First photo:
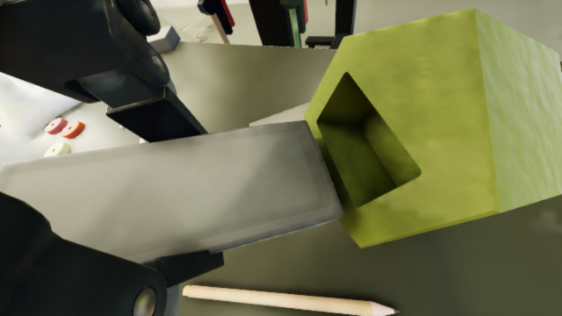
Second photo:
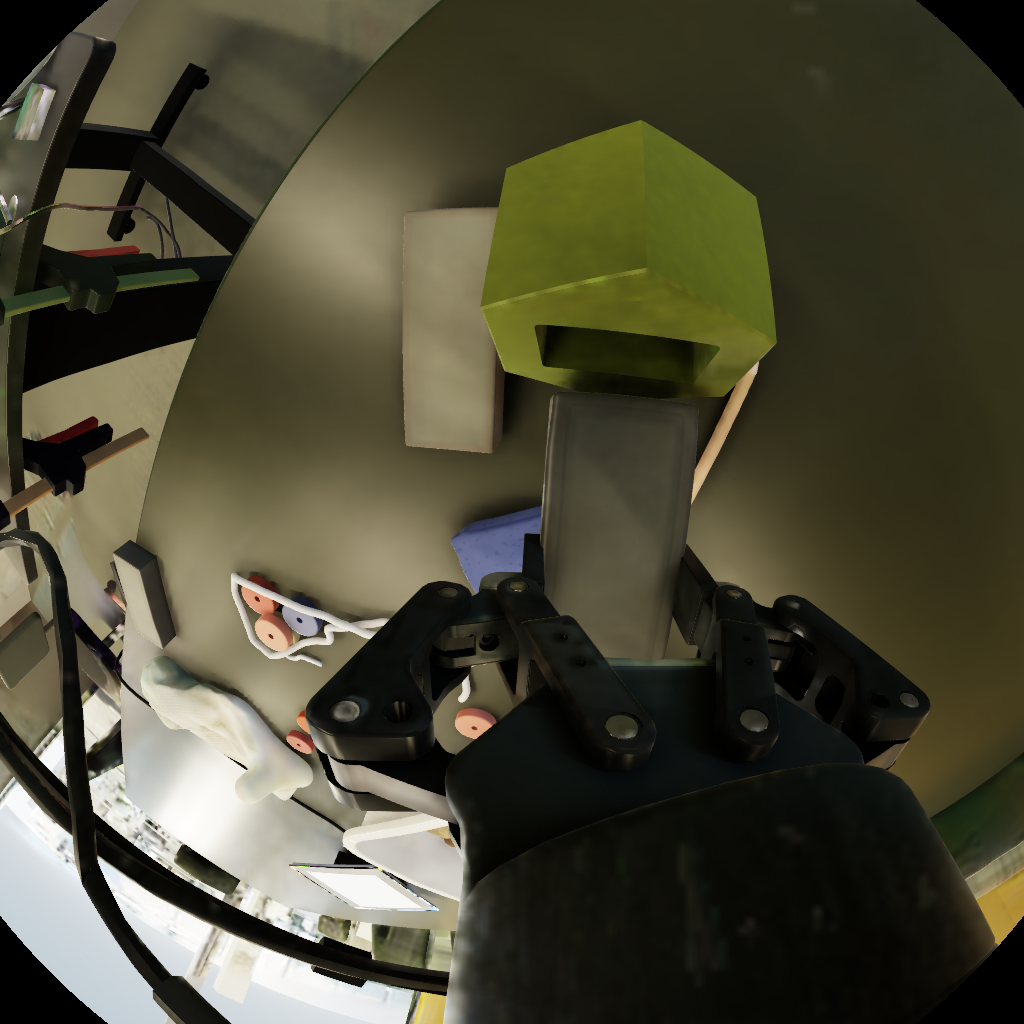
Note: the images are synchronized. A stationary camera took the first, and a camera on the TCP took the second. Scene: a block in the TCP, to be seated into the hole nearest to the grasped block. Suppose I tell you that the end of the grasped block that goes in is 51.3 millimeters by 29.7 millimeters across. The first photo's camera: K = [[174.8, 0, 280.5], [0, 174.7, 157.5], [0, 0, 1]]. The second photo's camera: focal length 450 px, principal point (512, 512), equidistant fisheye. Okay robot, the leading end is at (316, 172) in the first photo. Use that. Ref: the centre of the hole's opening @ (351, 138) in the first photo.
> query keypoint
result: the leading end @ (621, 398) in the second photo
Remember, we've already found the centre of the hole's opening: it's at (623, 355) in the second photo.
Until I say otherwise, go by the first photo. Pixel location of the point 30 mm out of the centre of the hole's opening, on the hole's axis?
(288, 137)
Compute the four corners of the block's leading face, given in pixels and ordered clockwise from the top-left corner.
(308, 118), (347, 215), (324, 223), (298, 146)
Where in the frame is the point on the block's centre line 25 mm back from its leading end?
(271, 181)
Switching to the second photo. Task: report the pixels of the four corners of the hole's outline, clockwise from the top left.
(533, 323), (721, 346), (693, 384), (541, 366)
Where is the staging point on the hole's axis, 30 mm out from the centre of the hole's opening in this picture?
(617, 448)
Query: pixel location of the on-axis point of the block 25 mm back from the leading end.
(615, 467)
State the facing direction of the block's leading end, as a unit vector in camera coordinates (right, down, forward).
[0.07, -0.98, -0.17]
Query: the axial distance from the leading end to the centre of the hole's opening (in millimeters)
5.4
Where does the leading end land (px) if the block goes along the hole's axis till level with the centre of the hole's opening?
(622, 384)
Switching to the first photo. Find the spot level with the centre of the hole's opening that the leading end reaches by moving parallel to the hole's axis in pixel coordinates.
(325, 171)
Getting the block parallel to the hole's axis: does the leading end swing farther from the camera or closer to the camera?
Farther
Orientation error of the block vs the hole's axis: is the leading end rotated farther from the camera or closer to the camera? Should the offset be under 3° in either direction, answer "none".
Closer
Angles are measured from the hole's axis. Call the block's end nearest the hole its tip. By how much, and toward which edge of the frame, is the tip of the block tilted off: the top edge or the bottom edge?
8° toward the top edge
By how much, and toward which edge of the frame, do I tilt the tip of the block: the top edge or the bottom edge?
8° toward the bottom edge
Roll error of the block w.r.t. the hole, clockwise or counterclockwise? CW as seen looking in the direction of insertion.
Clockwise
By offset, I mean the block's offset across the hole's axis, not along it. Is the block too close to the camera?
No.
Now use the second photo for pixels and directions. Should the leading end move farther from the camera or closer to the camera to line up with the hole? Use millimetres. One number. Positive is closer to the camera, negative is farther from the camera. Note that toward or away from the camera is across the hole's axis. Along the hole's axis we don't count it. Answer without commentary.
25.1
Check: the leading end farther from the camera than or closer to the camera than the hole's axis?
Farther
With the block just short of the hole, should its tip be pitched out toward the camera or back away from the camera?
Back away from the camera
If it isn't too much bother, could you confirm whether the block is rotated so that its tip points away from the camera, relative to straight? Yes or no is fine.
No
